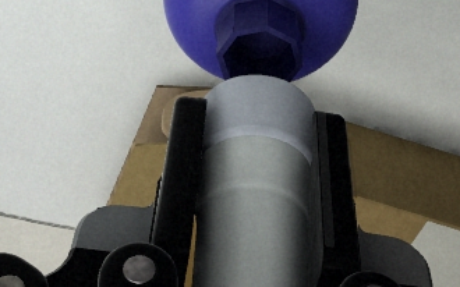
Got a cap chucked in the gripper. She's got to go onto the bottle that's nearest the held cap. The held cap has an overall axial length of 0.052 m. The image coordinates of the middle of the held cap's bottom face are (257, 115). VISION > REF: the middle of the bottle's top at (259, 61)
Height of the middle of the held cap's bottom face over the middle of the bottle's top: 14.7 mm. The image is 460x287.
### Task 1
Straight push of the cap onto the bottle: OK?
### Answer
No. Swing the cap's tail end 5 deg nearer to the camera, pivoting on its leading end. Shift the cap 3.0 mm nearer to the camera. Then slide it straight on.

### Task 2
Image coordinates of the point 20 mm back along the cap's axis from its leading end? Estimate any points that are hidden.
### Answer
(253, 193)

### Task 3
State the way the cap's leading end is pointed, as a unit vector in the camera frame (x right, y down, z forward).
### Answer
[0.04, -0.59, 0.80]

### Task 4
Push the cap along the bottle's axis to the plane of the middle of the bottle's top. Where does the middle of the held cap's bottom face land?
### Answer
(258, 71)

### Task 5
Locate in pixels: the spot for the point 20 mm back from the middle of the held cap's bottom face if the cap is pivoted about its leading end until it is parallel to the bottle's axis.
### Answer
(256, 187)

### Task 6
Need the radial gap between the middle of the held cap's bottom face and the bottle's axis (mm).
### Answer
3.0
